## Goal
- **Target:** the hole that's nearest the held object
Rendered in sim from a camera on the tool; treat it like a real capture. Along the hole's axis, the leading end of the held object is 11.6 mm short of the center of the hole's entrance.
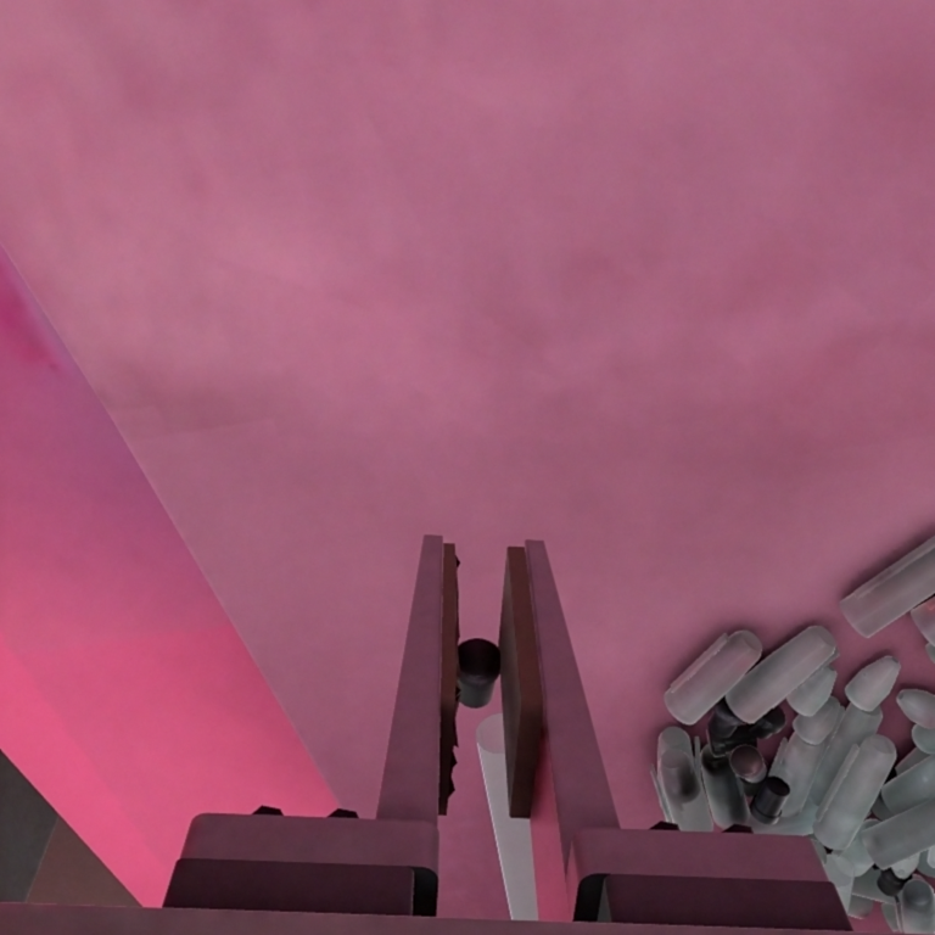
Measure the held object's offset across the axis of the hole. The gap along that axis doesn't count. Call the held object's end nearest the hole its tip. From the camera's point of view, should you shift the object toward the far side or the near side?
The near side
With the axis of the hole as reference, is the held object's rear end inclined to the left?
No
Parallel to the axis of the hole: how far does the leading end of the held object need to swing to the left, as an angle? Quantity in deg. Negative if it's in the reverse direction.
-8
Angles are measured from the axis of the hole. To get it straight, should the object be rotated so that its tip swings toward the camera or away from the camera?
Toward the camera
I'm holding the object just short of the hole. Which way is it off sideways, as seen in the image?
Left.
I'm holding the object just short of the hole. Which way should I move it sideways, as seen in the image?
Right.
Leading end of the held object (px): (474, 691)
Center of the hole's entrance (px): (500, 733)
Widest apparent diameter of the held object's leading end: 39 px
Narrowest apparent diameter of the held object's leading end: 34 px
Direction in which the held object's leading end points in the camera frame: [-0.04, 0.68, 0.74]
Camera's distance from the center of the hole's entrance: 19.7 cm
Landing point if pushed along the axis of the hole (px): (482, 733)
